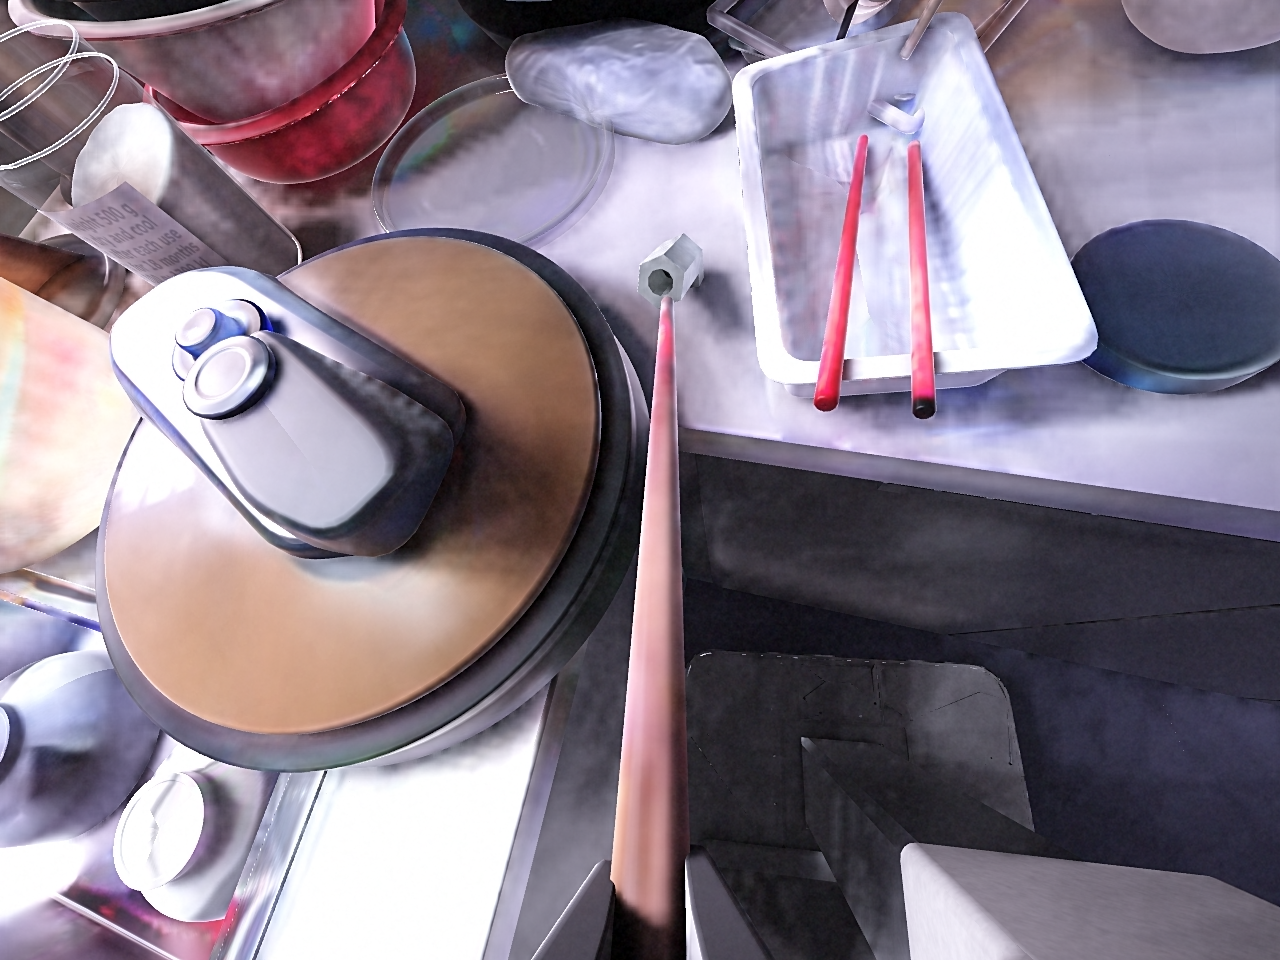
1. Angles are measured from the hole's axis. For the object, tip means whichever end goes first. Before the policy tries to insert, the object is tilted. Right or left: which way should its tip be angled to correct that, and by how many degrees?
Right, 12 degrees

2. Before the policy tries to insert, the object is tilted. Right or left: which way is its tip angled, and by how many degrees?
Left, 12 degrees

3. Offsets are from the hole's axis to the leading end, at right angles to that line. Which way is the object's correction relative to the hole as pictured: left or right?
Left

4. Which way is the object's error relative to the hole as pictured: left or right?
Right

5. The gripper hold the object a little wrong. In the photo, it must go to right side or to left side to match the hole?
Left side

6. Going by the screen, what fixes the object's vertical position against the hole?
Bring it higher
